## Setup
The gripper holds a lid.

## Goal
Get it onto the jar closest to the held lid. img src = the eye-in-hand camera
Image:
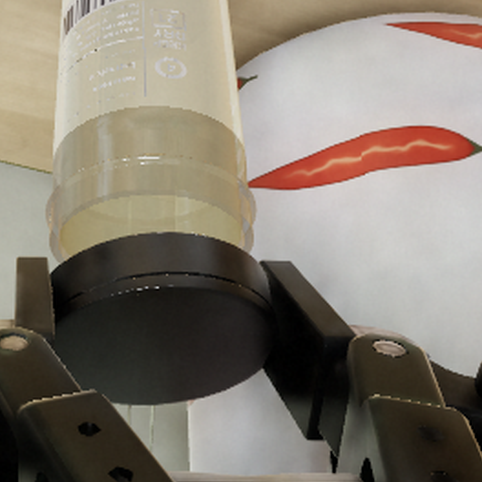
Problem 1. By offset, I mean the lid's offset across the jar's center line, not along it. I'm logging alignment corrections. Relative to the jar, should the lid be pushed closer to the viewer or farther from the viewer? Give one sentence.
It should be pushed closer to the viewer.
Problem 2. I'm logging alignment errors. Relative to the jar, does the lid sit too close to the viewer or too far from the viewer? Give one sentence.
It sits too far from the viewer.
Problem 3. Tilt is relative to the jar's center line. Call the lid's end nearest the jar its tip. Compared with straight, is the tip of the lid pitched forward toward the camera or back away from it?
The tip is pitched back away from the camera.
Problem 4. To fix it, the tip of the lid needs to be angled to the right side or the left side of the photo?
It needs to be angled to the right side.
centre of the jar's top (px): (149, 245)
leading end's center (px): (149, 302)
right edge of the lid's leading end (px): (267, 292)
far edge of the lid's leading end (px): (152, 357)
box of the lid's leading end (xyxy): [36, 231, 267, 358]
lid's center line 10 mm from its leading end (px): (155, 341)
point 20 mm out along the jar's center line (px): (151, 327)
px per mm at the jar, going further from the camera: 2.2
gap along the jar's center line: 12.5 mm
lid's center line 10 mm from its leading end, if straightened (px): (150, 344)
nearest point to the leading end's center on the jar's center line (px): (150, 295)
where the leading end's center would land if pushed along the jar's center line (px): (148, 253)
